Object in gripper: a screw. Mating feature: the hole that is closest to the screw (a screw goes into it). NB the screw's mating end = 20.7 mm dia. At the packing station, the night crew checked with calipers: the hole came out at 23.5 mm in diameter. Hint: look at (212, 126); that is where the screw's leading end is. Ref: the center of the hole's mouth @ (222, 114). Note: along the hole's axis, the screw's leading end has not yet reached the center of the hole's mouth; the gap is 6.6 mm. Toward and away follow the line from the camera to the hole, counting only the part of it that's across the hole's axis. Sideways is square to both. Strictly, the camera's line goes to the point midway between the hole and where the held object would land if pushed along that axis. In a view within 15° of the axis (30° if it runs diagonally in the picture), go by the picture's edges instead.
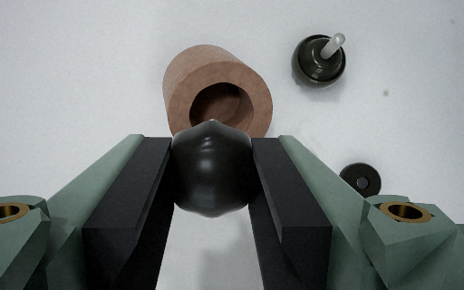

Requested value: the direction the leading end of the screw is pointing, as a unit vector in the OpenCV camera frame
[-0.04, -0.48, 0.88]
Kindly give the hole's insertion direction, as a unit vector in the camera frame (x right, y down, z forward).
[-0.22, -0.38, 0.90]
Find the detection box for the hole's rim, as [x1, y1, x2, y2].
[188, 82, 253, 145]
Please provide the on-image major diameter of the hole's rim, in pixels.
66 px
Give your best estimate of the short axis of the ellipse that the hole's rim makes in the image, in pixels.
61 px
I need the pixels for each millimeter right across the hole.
2.8
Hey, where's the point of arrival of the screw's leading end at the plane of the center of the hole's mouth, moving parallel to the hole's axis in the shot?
(209, 120)
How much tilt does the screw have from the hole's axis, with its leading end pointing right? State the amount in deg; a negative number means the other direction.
12
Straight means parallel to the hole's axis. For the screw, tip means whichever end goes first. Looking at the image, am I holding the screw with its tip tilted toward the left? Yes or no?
No
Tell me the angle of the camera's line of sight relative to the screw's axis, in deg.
26°
